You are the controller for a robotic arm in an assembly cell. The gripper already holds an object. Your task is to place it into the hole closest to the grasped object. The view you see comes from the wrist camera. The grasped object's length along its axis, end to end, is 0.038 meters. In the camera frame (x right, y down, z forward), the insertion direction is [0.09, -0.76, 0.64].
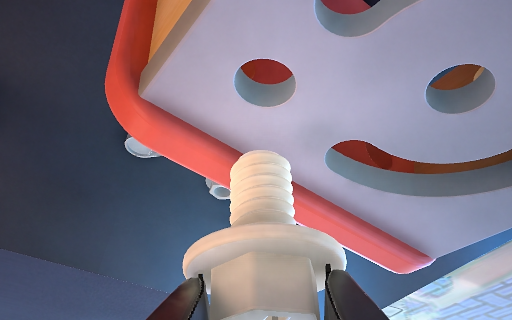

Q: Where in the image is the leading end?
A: [261, 163]
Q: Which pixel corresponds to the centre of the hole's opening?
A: [264, 84]
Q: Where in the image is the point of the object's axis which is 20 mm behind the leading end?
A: [265, 239]
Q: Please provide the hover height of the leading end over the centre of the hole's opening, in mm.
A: 18.7 mm
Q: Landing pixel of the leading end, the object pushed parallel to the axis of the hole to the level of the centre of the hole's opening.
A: [267, 109]
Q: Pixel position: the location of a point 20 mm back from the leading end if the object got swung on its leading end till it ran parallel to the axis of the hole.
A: [253, 236]
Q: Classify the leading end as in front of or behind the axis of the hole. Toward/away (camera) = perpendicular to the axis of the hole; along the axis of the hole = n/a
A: Behind
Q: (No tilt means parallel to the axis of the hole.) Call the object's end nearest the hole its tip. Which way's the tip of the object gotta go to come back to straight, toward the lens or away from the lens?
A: Away
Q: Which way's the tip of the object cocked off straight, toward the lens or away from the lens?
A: Toward
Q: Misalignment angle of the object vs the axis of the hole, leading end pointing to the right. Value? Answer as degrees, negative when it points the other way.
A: -7
